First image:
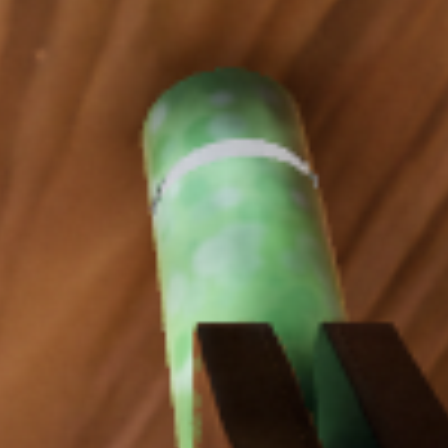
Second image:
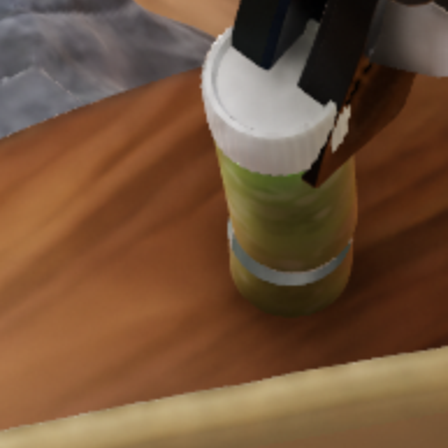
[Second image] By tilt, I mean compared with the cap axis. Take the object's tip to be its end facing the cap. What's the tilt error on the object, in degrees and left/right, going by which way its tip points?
2° right
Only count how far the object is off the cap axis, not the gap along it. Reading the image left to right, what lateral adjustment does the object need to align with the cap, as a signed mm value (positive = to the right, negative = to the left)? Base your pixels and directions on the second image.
-1 mm
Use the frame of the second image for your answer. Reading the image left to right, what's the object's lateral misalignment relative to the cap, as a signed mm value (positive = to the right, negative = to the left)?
+1 mm
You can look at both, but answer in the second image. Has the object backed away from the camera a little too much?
Yes
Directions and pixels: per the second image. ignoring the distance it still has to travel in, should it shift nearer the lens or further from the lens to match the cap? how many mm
nearer the lens, 1 mm
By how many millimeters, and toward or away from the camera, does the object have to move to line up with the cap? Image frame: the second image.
1 mm toward the camera.
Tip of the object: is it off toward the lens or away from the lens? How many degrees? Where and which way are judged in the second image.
Away from the lens, 3°
